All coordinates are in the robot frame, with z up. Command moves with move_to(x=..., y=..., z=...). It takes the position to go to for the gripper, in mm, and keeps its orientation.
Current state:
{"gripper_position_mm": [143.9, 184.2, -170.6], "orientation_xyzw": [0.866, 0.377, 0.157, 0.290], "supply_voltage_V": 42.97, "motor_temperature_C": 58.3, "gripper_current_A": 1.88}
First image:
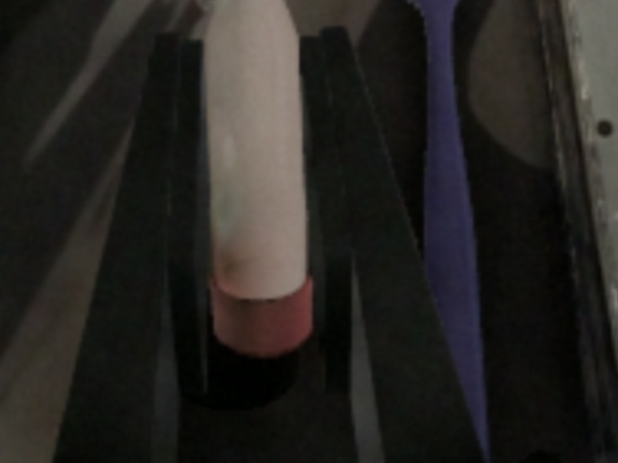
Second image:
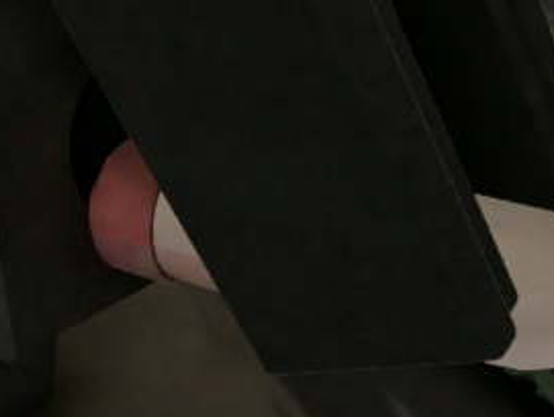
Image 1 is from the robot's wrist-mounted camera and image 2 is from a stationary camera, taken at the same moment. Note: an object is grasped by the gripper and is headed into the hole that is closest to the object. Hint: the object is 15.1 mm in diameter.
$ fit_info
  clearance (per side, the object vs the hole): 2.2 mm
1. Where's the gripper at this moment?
[143.9, 184.2, -170.6]
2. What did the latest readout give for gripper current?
1.88 A
